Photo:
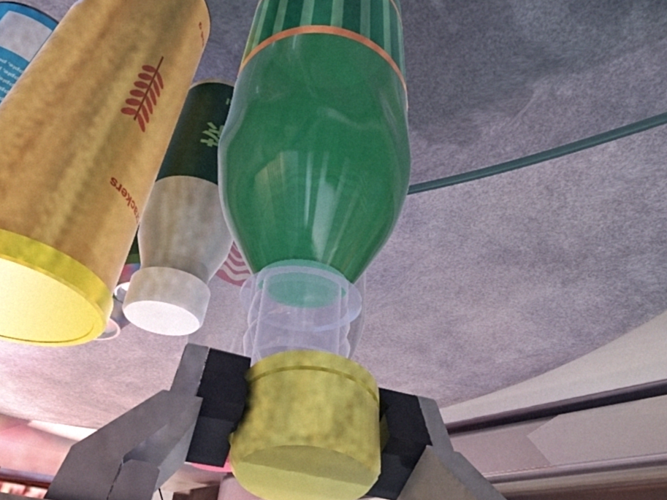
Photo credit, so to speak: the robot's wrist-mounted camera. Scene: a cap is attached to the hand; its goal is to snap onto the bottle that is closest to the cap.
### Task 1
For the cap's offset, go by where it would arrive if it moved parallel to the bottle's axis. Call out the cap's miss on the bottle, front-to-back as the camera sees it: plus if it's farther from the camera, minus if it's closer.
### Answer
-6.5 mm

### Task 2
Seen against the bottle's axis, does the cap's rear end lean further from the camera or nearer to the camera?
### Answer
nearer

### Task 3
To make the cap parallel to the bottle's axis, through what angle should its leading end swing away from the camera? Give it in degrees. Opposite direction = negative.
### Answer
-14

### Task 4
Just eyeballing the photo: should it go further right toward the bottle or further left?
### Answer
It should go further left.

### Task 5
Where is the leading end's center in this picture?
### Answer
[310, 392]

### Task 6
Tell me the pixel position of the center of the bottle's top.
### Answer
[294, 364]

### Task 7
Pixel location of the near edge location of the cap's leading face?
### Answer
[314, 350]

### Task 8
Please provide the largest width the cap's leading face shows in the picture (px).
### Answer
136 px

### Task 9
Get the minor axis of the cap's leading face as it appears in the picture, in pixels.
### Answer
77 px

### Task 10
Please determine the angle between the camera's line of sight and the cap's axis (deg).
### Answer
58°

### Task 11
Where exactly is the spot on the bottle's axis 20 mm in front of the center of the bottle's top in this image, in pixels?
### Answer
[286, 449]

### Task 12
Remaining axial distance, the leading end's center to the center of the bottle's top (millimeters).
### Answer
9.0 mm

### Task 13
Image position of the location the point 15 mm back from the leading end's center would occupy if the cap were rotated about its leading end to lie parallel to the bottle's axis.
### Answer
[304, 463]

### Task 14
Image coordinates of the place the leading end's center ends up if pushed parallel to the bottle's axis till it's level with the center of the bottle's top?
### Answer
[313, 355]

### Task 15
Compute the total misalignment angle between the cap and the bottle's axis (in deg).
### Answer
14°
